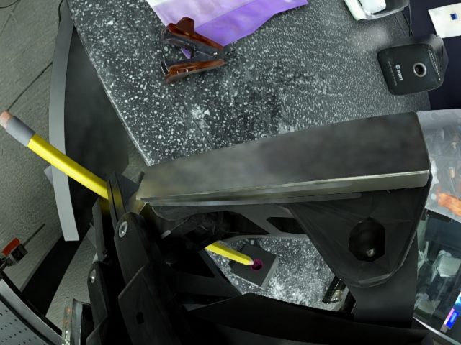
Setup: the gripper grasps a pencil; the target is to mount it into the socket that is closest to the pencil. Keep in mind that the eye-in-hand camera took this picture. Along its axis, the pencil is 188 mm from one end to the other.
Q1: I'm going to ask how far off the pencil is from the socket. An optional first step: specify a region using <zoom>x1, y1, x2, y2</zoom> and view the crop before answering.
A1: <zoom>210, 210, 310, 310</zoom>
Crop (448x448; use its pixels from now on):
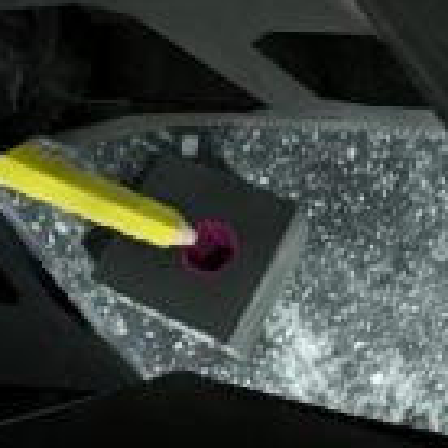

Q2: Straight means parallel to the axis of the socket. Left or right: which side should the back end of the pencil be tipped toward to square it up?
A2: Right

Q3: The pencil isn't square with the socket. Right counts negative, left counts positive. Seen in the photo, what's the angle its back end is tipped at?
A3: 23°

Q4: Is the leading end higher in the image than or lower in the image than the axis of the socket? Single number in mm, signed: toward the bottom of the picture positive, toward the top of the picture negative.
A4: 0

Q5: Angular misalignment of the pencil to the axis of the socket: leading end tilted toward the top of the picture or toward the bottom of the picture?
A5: Down

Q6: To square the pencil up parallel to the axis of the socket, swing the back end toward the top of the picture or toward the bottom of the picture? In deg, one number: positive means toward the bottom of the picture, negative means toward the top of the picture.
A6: 3

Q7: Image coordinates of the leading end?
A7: [202, 241]

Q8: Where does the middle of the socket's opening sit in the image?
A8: [209, 248]

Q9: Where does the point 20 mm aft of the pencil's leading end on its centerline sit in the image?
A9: [137, 216]

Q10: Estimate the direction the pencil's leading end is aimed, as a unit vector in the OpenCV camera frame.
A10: [0.62, 0.52, 0.59]

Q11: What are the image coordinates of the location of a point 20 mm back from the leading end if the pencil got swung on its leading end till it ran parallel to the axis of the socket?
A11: [183, 216]

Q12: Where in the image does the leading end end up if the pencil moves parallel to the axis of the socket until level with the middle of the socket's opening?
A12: [206, 247]

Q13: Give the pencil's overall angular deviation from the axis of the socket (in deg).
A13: 23
